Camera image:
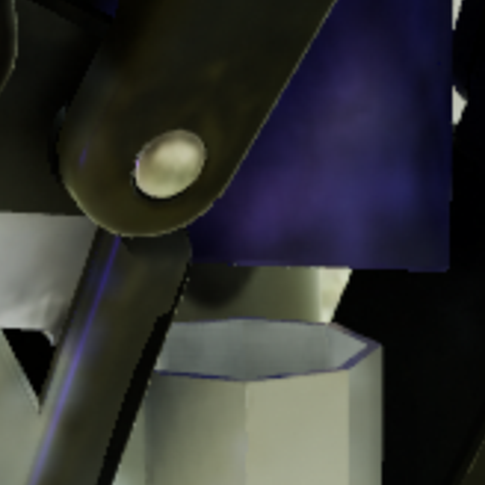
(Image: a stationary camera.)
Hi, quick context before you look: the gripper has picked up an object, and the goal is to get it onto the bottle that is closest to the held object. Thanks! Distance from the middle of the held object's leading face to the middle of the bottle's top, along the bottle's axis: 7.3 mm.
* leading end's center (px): (242, 265)
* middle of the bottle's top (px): (244, 346)
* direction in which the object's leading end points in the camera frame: [-0.03, 1.00, 0.01]
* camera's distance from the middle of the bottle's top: 14.3 cm
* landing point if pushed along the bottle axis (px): (243, 347)
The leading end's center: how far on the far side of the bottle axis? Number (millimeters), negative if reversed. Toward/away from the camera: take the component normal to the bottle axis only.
-1
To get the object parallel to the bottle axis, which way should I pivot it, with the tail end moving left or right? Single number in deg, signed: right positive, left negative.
-2.7
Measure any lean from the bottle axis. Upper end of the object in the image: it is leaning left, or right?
right
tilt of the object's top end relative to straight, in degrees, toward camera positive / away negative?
-11.1°
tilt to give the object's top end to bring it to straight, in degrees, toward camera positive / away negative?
+11.1°
